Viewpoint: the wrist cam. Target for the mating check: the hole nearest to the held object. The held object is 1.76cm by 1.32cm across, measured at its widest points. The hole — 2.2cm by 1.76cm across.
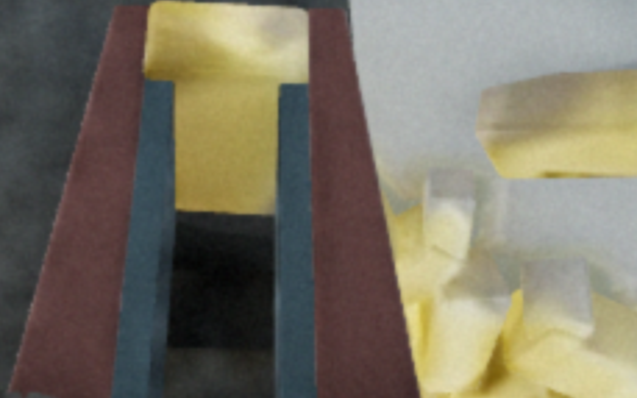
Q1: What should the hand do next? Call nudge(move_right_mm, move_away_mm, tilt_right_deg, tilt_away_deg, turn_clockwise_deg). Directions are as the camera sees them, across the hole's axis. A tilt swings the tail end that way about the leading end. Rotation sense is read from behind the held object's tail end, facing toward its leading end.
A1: nudge(-0.1, -9.3, 0, -14, -3)
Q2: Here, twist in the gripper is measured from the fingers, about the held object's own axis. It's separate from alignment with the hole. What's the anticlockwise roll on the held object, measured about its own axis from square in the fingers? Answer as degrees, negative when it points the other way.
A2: 0
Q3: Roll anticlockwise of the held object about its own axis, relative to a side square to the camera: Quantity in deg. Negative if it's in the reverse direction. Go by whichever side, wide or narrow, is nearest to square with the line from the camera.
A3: 0
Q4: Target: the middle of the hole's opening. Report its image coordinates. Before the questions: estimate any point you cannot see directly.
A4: (214, 278)
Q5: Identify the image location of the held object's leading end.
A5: (221, 176)
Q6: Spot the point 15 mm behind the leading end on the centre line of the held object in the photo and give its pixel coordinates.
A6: (226, 69)
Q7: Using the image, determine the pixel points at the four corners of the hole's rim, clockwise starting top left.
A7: (118, 210), (309, 215), (317, 351), (113, 345)
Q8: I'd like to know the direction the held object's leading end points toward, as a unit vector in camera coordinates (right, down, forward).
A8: [-0.01, 0.86, 0.51]
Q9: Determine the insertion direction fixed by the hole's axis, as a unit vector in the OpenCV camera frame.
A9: [0.01, 0.72, 0.70]
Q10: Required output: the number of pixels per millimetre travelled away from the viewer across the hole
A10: 7.7
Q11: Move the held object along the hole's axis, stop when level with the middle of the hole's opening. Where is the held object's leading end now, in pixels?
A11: (219, 209)
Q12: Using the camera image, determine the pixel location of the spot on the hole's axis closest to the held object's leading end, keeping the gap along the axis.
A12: (216, 246)
